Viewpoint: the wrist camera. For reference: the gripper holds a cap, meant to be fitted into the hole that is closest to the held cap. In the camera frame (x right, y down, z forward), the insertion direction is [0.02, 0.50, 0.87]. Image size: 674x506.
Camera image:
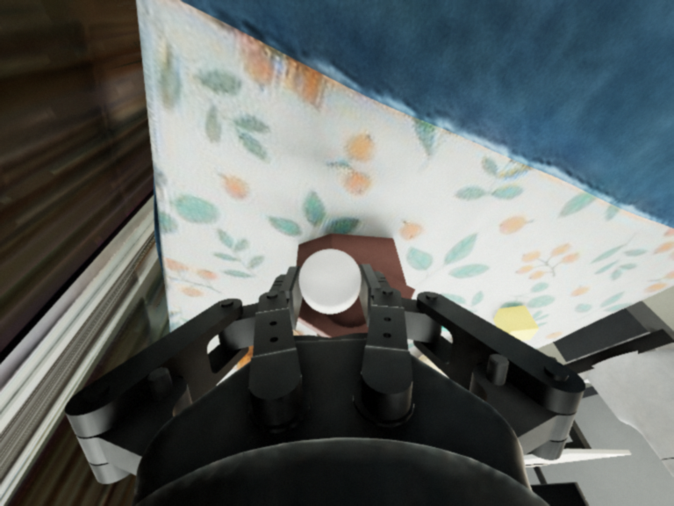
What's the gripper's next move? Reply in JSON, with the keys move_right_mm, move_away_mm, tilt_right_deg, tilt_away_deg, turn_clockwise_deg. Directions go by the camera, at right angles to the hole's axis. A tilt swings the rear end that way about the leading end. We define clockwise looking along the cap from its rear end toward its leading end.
{"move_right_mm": 13.0, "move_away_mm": 1.2, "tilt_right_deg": -1, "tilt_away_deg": 9, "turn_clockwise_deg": 0}
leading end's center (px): (330, 283)
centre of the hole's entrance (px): (349, 297)
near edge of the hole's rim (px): (350, 327)
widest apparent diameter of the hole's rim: 59 px
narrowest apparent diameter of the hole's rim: 56 px
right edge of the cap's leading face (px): (360, 283)
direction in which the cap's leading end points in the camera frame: [0.00, 0.35, 0.94]
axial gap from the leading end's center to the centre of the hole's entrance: 28.8 mm
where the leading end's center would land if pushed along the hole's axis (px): (332, 299)
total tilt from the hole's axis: 9.2°
